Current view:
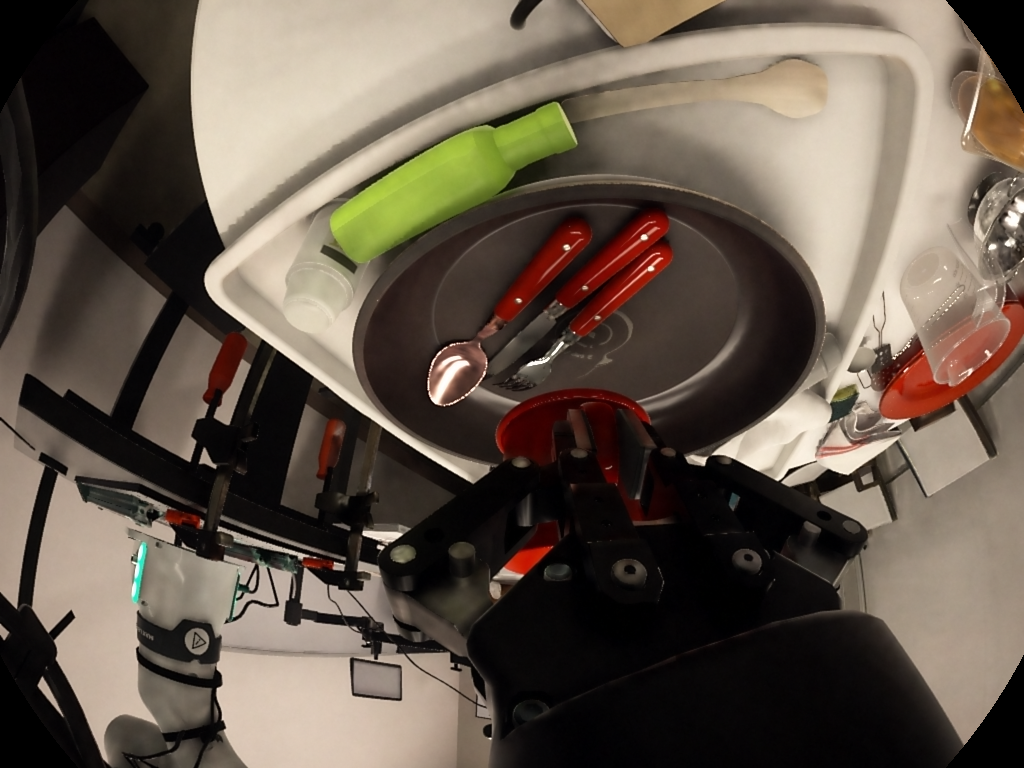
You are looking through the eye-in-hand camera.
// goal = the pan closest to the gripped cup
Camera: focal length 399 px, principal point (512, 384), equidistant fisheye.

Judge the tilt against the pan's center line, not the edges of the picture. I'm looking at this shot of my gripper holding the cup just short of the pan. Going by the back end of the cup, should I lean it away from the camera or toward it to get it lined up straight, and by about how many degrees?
Away from the camera, 6°
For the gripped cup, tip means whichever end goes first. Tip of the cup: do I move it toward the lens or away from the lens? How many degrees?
Toward the lens, 6°
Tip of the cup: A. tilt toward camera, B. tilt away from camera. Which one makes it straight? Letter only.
A
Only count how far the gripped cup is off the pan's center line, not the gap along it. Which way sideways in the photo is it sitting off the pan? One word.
left
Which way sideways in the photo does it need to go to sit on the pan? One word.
right
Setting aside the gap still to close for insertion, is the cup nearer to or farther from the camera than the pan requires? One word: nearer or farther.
nearer
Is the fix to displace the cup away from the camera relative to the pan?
Yes
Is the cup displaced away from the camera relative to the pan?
No
